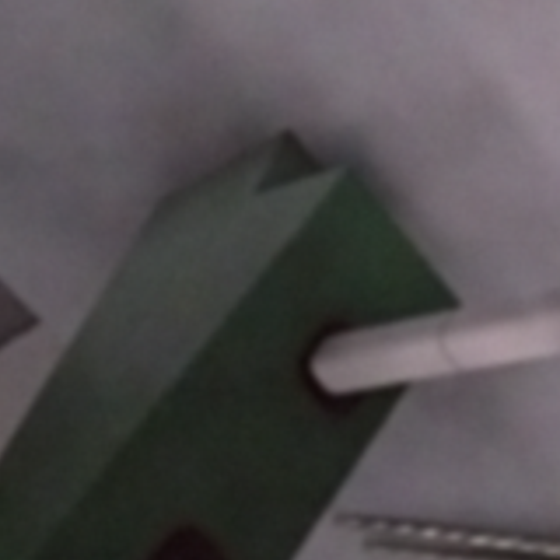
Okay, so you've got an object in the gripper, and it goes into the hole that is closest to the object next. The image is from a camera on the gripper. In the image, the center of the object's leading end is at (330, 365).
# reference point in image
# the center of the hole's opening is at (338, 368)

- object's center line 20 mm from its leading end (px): (427, 346)
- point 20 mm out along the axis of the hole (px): (429, 351)
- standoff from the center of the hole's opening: 3.8 mm
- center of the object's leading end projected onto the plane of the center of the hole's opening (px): (314, 368)

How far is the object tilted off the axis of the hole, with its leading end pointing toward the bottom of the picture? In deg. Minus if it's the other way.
0.0

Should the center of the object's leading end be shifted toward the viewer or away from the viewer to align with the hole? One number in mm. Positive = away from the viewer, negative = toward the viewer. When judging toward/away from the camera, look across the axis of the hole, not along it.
4.2

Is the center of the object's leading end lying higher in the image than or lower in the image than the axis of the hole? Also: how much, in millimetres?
0.7 mm higher

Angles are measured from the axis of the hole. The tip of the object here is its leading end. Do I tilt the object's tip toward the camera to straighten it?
No.

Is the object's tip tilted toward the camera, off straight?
Yes.
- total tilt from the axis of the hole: 2.2°
